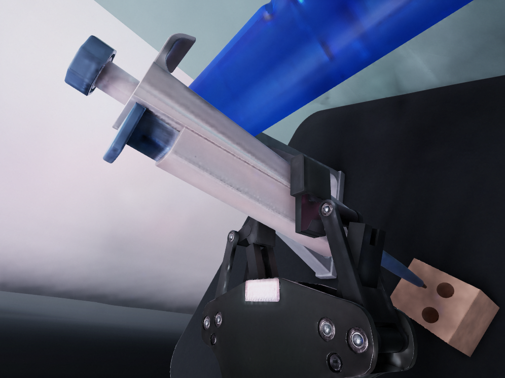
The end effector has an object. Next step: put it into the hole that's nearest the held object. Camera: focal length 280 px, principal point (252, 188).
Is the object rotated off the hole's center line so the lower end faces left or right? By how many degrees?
Right, 1°
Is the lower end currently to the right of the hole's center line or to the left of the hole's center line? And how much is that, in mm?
Left, 5.6 mm
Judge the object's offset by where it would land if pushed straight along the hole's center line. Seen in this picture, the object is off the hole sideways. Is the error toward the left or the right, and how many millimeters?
Toward the left, 5.6 mm
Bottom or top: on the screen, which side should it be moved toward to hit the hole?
top
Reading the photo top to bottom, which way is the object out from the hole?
Toward the bottom
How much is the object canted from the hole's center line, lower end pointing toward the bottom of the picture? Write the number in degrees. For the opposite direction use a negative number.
-1
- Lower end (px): (425, 286)
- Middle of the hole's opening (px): (445, 290)
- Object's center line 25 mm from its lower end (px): (408, 275)
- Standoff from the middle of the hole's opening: 29.6 mm
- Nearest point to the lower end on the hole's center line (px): (429, 276)
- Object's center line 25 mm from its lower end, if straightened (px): (409, 274)
